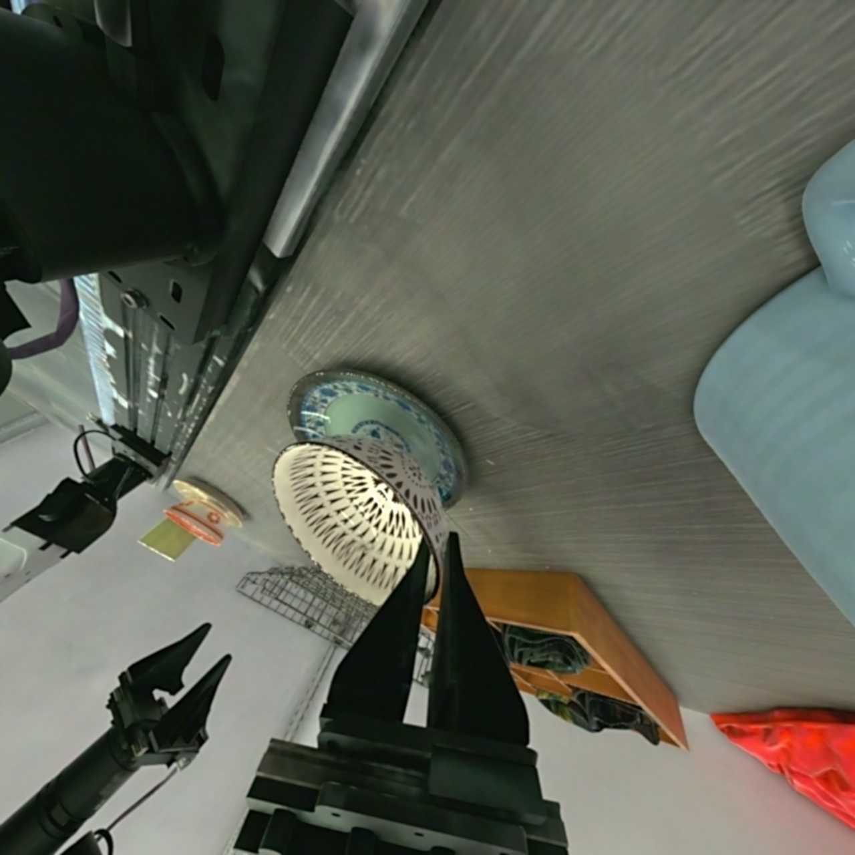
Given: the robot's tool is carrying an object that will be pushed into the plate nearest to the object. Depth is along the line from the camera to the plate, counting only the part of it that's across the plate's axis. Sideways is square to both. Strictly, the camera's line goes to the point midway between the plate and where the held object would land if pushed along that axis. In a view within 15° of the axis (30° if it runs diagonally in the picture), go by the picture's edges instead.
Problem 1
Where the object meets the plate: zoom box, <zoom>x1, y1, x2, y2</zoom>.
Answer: <zoom>130, 190, 630, 690</zoom>
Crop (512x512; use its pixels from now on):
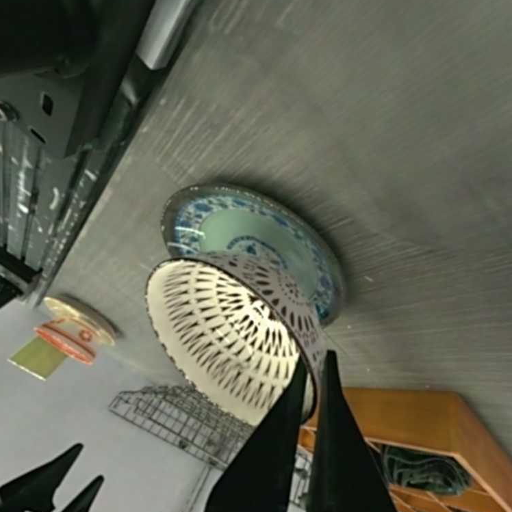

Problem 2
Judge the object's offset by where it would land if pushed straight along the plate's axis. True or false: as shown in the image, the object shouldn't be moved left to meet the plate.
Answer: False

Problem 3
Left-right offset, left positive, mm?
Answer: -26.7 mm

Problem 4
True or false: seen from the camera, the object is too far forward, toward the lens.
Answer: True

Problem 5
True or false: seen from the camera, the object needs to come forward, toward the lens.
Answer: False

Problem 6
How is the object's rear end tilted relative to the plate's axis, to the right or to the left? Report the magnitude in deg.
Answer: Left, 12°

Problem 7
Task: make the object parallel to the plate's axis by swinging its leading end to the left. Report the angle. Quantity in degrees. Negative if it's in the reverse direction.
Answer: 12

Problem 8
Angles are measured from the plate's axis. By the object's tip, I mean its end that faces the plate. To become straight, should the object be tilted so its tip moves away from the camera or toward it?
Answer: It should be tilted so its tip moves toward the camera.

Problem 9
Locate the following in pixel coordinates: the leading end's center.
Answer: (278, 292)

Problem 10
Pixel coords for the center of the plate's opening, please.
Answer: (247, 274)

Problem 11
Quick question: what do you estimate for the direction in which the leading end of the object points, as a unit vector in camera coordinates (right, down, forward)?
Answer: [0.45, -0.40, 0.80]

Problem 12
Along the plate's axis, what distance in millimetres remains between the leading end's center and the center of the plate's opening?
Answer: 8.0 mm

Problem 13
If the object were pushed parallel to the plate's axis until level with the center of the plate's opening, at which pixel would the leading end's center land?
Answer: (283, 284)

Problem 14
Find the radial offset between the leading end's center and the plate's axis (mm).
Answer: 29.9 mm
